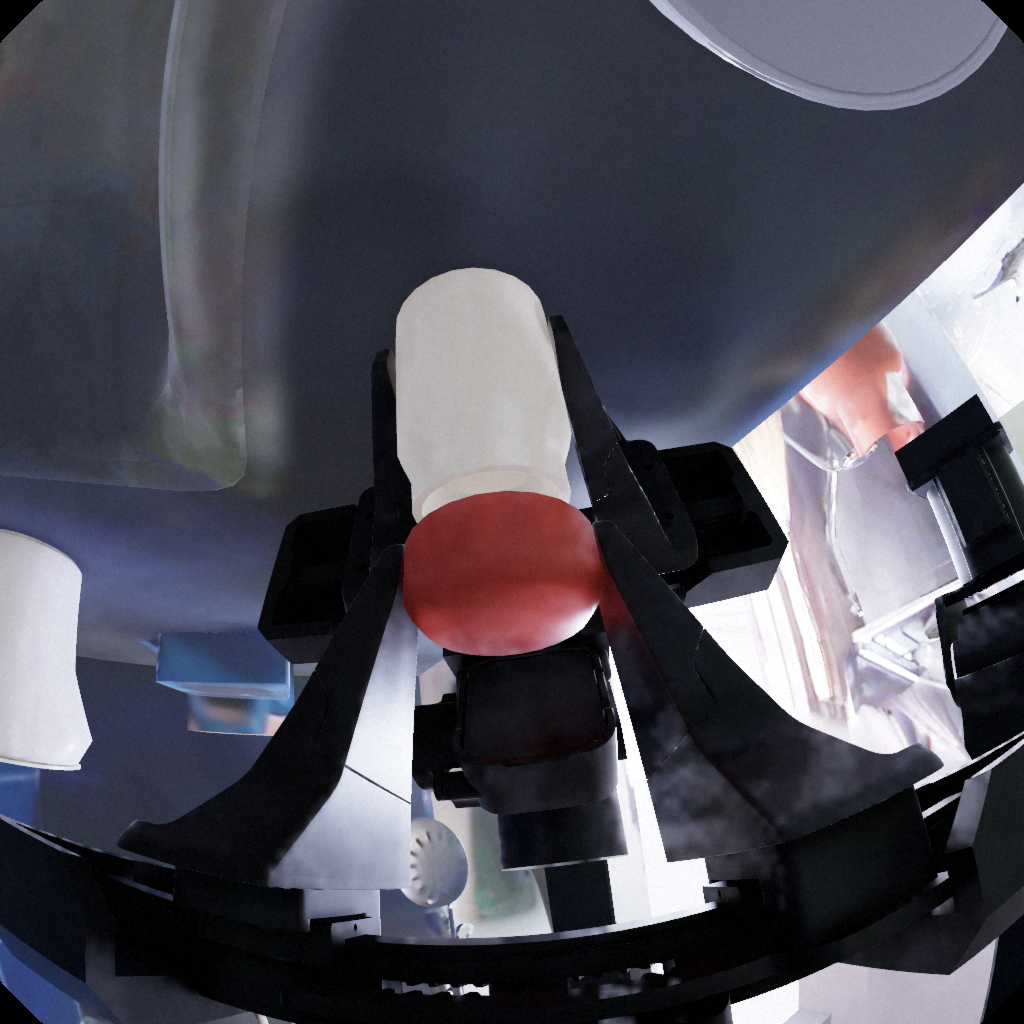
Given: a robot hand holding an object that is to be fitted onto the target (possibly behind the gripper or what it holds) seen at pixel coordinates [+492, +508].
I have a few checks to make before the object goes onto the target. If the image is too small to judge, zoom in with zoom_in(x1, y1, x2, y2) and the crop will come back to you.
zoom_in(310, 410, 630, 730)
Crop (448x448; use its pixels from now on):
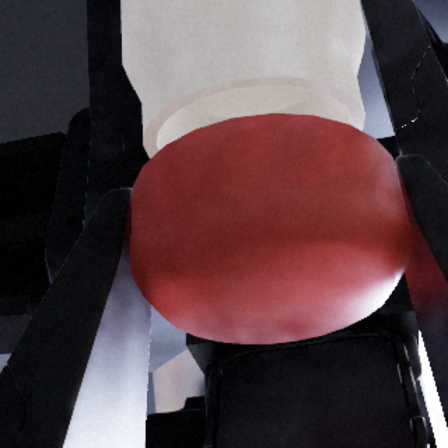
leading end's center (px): (266, 201)
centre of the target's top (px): (255, 137)
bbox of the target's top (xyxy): [144, 78, 363, 183]
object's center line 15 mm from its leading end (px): (275, 287)
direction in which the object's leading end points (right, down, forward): [-0.10, -0.78, 0.62]
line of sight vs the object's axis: 57°
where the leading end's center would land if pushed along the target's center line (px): (260, 156)
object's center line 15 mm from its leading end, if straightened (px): (278, 294)

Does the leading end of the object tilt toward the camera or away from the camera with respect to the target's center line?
away

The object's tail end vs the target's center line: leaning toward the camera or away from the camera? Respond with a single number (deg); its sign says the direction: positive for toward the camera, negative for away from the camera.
12

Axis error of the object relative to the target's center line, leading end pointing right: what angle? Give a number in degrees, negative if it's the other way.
1

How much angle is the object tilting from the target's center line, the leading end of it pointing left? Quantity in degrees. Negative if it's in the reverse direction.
-1

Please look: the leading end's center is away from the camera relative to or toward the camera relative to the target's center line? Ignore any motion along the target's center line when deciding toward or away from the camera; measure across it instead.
away

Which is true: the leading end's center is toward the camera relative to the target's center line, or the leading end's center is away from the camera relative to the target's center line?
away
